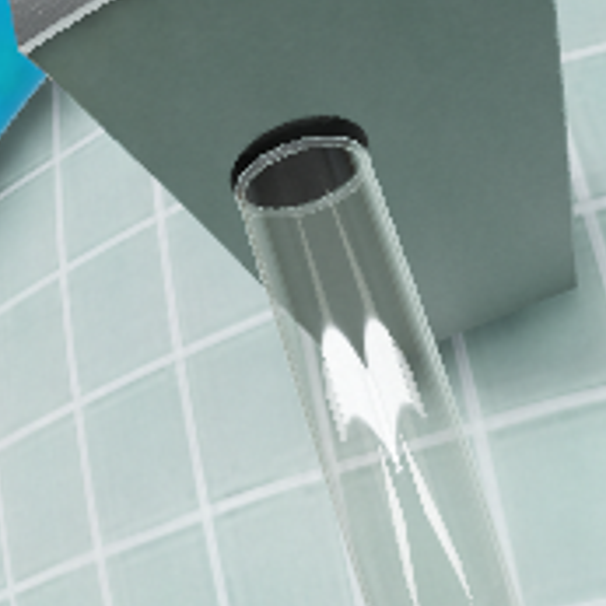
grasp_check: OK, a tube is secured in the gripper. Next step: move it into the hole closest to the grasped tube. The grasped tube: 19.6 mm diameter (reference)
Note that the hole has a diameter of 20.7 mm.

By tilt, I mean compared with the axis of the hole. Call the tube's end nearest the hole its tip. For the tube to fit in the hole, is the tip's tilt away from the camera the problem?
No

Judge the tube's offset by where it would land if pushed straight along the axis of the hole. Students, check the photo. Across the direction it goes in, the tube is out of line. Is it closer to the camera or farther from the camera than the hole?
Closer

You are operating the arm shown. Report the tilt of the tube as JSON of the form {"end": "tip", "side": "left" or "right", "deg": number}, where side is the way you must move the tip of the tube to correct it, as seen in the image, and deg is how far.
{"end": "tip", "side": "left", "deg": 3}
